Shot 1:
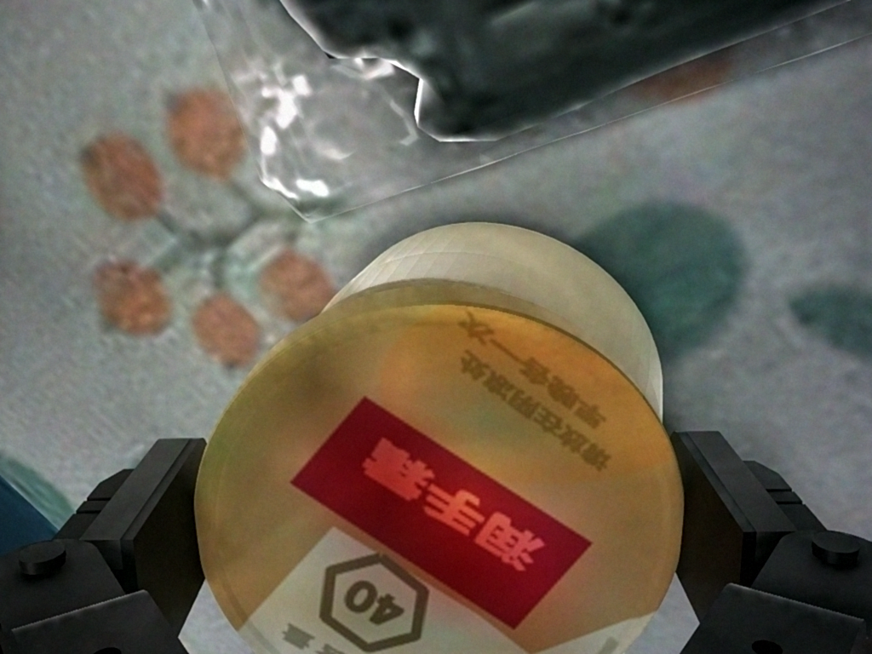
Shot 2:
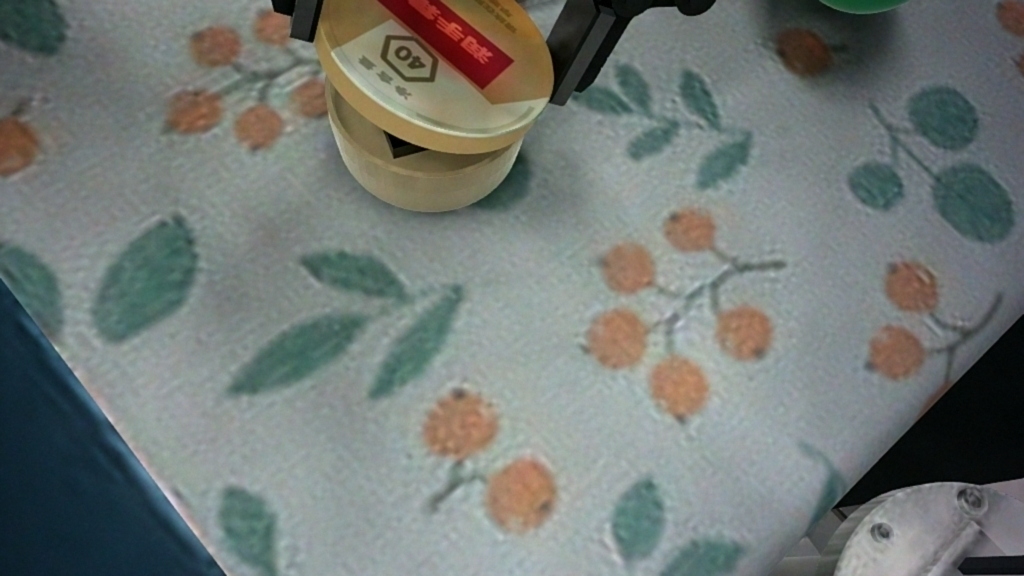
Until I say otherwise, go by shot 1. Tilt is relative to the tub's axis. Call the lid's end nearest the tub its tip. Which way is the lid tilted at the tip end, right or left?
Left
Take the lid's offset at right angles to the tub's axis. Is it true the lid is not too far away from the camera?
Yes
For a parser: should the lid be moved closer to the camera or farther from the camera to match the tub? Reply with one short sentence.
It should be moved farther from the camera.
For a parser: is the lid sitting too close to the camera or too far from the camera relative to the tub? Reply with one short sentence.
It is too close to the camera.
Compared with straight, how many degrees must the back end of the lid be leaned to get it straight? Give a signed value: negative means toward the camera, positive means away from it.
+14°
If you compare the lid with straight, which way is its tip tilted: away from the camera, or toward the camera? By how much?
Away from the camera, 14 degrees
